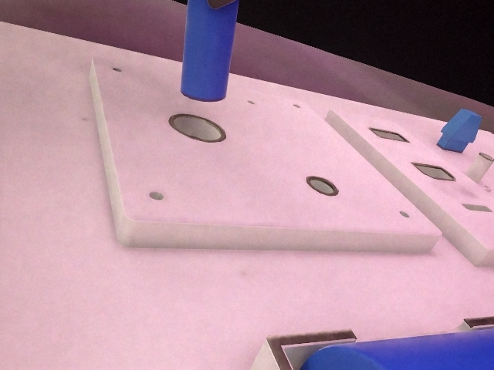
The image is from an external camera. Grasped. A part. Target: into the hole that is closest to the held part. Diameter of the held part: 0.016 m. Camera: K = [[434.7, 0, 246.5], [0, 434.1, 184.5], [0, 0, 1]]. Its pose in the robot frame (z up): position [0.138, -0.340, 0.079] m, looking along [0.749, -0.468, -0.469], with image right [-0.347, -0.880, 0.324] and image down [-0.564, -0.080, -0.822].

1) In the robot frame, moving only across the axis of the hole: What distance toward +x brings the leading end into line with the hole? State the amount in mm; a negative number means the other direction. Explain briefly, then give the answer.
Move to the right ≈ 1.6 mm, along [-0.38, -0.93, 0.00]
Move away from the viewer ≈ 0.1 mm, along [0.93, -0.38, 0.00]
x: 1.6 × -0.38 + 0.1 × 0.93 = -0.5 mm
So: -0.5

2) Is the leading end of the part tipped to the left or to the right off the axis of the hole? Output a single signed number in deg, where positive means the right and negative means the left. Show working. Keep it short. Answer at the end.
Leading end at (203,94)
20 mm back along its center line: (209,35)
If it were straight, that would be at (220,38)
The difference has a component of 10.8 px to the left
At about 3.11 px/mm, that's 10.8 / 3.11 = 3.5 mm
Its rear end leans asin(3.5 / 20) = 10° that way, so its leading end points to the right
So: 10

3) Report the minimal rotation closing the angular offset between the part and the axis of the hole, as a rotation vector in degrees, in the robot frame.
[9, -4, 0]

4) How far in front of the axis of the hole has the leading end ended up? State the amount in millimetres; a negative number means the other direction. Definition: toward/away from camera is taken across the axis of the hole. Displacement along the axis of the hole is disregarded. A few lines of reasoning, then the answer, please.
Leading end at (203,94), hole at (197,127)
Gap along the axis ≈ 12.6 mm
Pushed straight in, it lands at (193,126)
Its miss has a component of 0.1 px toward the viewer
Scale that way ≈ 1.08 px/mm
Offset = 0.1 / 1.08 = 0.1 mm
So: 0.1

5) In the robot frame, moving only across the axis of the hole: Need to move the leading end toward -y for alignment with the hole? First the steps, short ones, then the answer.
Move to the right ≈ 1.6 mm, along [-0.38, -0.93, 0.00]
Move away from the viewer ≈ 0.1 mm, along [0.93, -0.38, 0.00]
y: 1.6 × -0.93 + 0.1 × -0.38 = -1.5 mm
So: Yes

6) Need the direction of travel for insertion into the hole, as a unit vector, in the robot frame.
[0.00, 0.00, -1.00]

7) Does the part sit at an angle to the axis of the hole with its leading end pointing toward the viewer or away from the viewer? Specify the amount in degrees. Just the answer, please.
0 degrees
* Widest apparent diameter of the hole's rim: 49 px
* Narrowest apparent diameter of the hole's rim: 19 px
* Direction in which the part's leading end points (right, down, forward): [-0.15, 0.86, 0.49]
